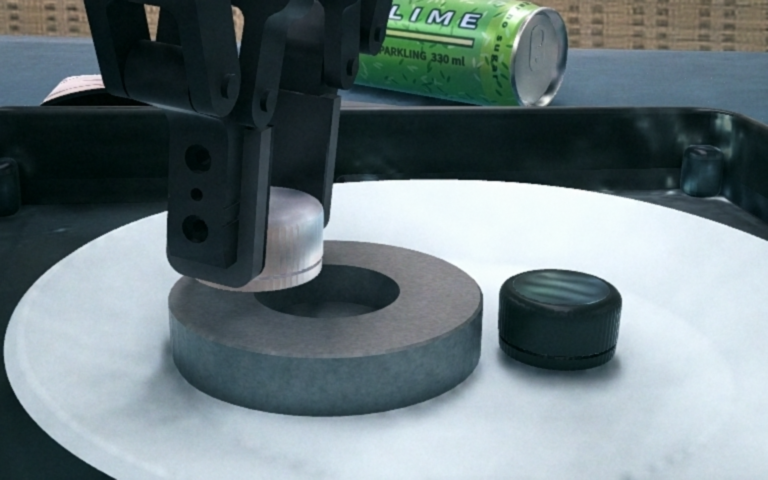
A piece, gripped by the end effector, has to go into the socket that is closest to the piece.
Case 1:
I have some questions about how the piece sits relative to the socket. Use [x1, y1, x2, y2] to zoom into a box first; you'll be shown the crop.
[90, 50, 520, 480]
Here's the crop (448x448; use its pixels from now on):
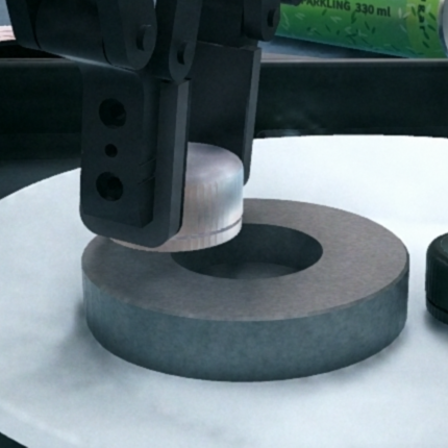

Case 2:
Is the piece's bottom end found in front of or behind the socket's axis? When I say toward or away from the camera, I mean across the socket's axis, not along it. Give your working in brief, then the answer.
Bottom at [173, 227], socket at [246, 249]
Gap along the axis ≈ 2.9 mm
Pushed straight in, it lands at [173, 239]
Its miss has a component of 11.6 px away from the viewer
Scale that way ≈ 1.53 px/mm
Offset = 11.6 / 1.53 = 7.6 mm
Final answer: Behind

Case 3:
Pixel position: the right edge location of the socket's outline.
[322, 248]

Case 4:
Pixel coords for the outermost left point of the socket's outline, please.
[170, 250]

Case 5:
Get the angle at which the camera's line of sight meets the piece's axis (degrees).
70°

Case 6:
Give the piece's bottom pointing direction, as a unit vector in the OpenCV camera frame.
[-0.01, 0.95, 0.32]

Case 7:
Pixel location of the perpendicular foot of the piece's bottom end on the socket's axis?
[246, 238]
